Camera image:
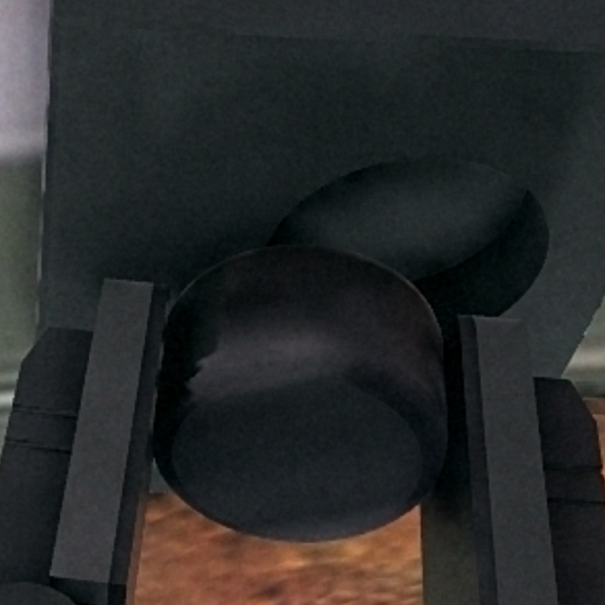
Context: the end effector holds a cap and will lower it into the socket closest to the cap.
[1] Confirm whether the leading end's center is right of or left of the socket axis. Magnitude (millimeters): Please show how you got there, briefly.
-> Leading end at (301, 338), socket at (403, 262)
Gap along the axis ≈ 7.3 mm
Pushed straight in, it lands at (294, 288)
Its miss has a component of 111.4 px left
Scale that way ≈ 9.17 px/mm
Offset = 111.4 / 9.17 = 12.1 mm
Final answer: 12.1 mm left

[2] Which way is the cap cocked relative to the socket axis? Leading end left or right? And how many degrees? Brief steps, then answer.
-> Leading end at (301, 338)
10 mm back along its center line: (298, 406)
If it were straight, that would be at (310, 411)
The difference has a component of 11.5 px left
At about 9.69 px/mm, that's 11.5 / 9.69 = 1.2 mm
Its tail end leans asin(1.2 / 10) = 7° that way, so its leading end points right
Final answer: 7° right

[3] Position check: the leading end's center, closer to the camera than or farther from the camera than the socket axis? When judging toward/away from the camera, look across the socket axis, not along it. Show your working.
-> Leading end at (301, 338), socket at (403, 262)
Gap along the axis ≈ 7.3 mm
Pushed straight in, it lands at (294, 288)
Its miss has a component of 7.0 px farther from the camera
Scale that way ≈ 5.99 px/mm
Offset = 7.0 / 5.99 = 1.2 mm
Final answer: farther

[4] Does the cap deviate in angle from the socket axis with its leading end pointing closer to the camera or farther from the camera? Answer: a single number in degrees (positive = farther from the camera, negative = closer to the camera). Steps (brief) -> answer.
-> Leading end at (301, 338)
10 mm back along its center line: (298, 406)
If it were straight, that would be at (310, 411)
The difference has a component of 6.0 px closer to the camera
At about 5.73 px/mm, that's 6.0 / 5.73 = 1.0 mm
Its tail end leans asin(1.0 / 10) = 6° that way, so its leading end points farther from the camera
Final answer: 6
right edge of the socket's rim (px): (549, 237)
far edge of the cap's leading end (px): (317, 426)
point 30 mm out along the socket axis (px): (448, 491)
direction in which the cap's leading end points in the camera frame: [0.13, -0.73, 0.67]
